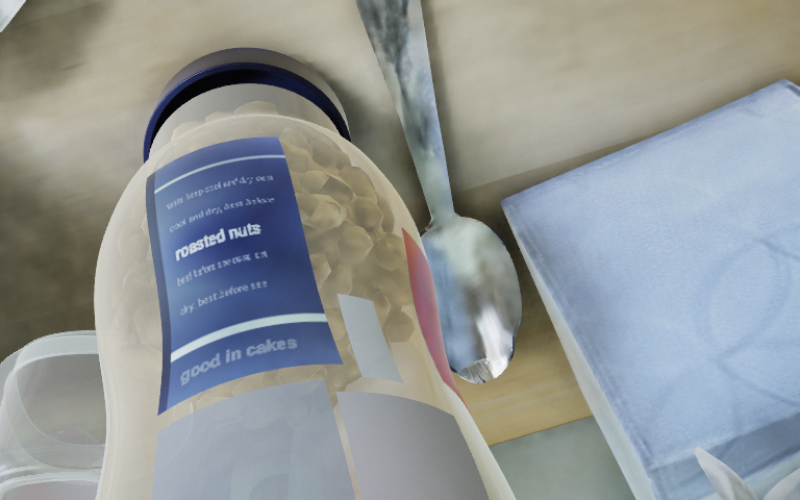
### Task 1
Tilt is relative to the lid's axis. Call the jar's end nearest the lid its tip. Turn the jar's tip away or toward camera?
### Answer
away
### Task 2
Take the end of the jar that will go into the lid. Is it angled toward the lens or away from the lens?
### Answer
Toward the lens
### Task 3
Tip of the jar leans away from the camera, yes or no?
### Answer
No
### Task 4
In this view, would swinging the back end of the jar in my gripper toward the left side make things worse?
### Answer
No
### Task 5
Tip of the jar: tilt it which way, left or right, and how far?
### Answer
7° to the right
